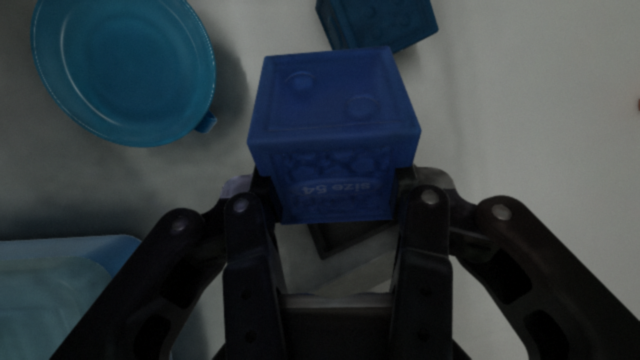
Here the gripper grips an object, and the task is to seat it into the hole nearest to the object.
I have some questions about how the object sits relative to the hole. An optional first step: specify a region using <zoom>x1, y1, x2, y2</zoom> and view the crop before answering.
<zoom>250, 30, 520, 300</zoom>
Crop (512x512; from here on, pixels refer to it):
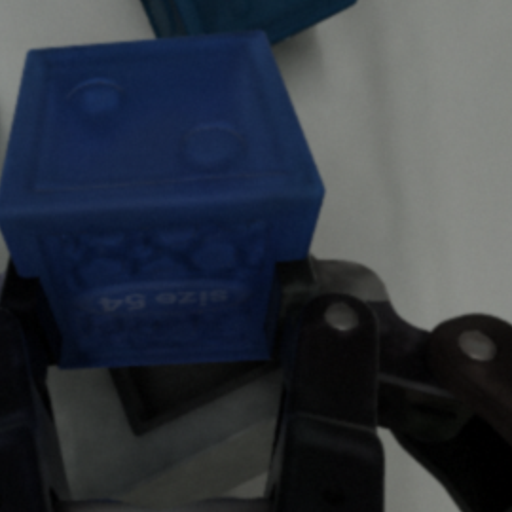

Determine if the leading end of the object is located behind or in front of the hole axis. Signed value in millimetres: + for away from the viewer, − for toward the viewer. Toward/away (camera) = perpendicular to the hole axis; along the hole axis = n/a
-1.3

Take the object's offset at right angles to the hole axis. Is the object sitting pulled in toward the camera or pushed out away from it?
Pulled in toward the camera, 1.3 mm.

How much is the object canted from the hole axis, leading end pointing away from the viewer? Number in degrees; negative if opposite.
4

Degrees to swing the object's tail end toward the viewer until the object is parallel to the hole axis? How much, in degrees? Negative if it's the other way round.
-4
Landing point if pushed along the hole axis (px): (177, 316)
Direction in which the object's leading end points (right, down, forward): [0.08, 0.62, 0.78]

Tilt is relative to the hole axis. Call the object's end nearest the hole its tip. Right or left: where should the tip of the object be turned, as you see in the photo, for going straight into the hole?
right

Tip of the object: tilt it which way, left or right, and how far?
13° to the right
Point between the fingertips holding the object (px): (156, 197)

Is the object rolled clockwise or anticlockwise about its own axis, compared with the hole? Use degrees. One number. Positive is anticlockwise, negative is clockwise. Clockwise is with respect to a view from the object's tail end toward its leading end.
-19

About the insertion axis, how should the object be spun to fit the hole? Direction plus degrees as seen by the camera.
CCW 19°
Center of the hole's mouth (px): (191, 306)

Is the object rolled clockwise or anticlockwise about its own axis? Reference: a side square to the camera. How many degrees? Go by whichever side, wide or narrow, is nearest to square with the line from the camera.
Anticlockwise, 1°
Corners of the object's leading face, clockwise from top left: (68, 217), (243, 204), (280, 361), (56, 374)
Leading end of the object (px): (160, 280)
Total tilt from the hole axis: 14°
